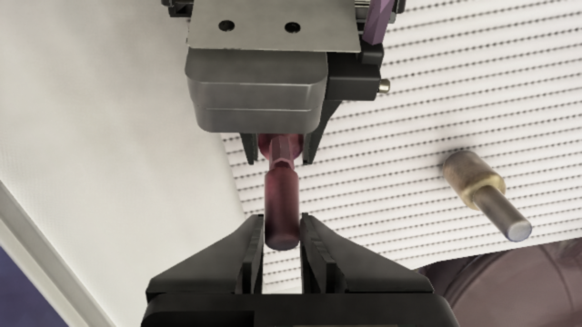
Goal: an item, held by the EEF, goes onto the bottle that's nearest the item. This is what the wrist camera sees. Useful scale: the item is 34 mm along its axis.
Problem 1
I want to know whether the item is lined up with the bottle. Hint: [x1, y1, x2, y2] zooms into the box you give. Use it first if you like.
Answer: [210, 90, 380, 260]
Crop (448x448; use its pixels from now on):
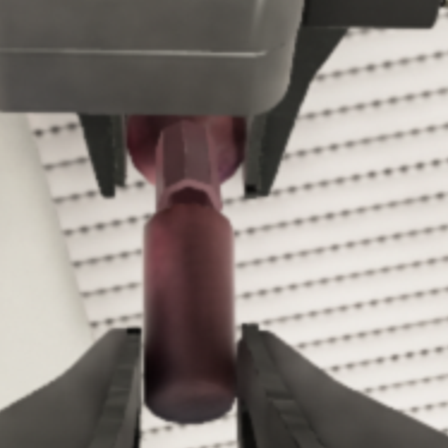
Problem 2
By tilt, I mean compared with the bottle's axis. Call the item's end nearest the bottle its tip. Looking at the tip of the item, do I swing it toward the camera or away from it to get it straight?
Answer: Away
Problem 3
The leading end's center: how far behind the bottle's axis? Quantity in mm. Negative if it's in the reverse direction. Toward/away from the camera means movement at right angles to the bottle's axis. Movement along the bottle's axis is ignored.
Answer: -3
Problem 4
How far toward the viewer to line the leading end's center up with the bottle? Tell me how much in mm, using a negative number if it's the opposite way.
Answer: -3
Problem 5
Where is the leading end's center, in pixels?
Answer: (188, 230)
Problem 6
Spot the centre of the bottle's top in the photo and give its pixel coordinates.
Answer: (189, 208)
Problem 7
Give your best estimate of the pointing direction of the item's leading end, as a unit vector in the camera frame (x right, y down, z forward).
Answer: [-0.02, -0.78, 0.63]
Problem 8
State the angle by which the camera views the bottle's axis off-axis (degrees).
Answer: 26 degrees
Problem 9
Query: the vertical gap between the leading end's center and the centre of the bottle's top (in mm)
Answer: 14 mm
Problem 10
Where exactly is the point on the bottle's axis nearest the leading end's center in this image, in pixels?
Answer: (190, 245)
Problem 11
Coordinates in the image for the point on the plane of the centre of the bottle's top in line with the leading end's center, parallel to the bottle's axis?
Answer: (186, 194)
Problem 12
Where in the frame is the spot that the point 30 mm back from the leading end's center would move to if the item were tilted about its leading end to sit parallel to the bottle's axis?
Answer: (191, 322)
